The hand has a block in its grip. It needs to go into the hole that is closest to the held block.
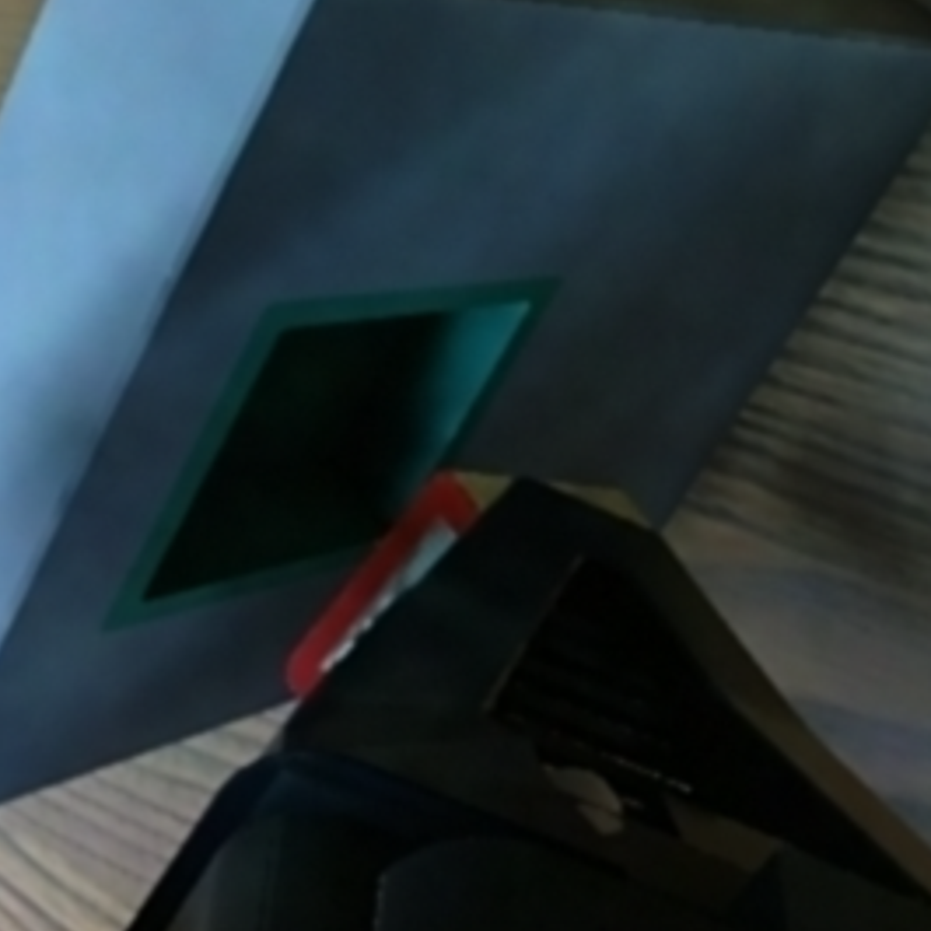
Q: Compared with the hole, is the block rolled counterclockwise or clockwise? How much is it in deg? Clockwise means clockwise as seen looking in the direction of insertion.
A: clockwise, 10.2 deg
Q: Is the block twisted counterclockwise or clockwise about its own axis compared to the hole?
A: clockwise
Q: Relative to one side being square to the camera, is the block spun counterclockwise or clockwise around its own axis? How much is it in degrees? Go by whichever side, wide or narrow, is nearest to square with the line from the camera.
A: counterclockwise, 31.1 deg
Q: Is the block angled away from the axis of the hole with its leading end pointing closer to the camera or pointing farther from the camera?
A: farther
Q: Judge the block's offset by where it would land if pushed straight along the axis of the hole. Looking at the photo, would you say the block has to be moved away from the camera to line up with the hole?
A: No
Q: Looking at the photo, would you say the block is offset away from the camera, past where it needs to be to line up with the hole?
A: Yes
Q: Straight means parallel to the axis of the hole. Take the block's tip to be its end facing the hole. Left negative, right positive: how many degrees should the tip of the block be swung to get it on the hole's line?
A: -5.8°
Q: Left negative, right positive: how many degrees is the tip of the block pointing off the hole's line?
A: 5.8°
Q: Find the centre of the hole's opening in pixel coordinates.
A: (345, 444)
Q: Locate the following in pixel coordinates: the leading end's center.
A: (456, 570)
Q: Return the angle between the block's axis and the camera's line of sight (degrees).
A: 61.7 deg
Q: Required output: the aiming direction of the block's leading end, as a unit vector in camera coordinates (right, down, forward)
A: [-0.57, -0.61, 0.56]
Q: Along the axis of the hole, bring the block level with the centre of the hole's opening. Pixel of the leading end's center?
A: (391, 495)
